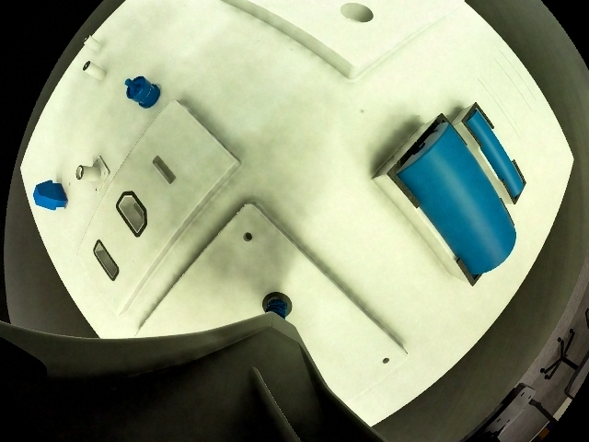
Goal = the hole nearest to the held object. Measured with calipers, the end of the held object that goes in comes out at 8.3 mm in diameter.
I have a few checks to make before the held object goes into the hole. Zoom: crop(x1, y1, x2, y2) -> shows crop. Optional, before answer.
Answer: crop(220, 250, 320, 350)
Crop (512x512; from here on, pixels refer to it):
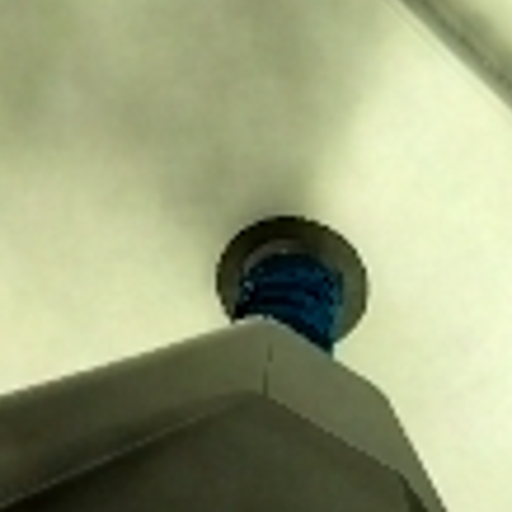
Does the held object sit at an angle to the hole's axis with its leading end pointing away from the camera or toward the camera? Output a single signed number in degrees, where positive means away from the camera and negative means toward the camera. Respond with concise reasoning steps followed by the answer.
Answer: Leading end at (291, 293)
10 mm back along its center line: (277, 356)
If it were straight, that would be at (276, 349)
The difference has a component of 6.8 px away from the camera
At about 11.28 px/mm, that's 6.8 / 11.28 = 0.6 mm
Its rear end leans asin(0.6 / 10) = 3° that way, so its leading end points toward the camera
So: -3
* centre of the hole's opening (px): (291, 286)
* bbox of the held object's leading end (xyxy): [242, 250, 340, 334]
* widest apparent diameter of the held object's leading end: 100 px
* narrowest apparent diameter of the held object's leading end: 83 px
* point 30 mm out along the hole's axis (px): (237, 488)
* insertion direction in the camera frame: [0.04, -0.07, 1.00]
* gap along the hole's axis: 1.3 mm
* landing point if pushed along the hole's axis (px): (293, 287)
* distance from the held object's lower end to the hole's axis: 0.1 mm
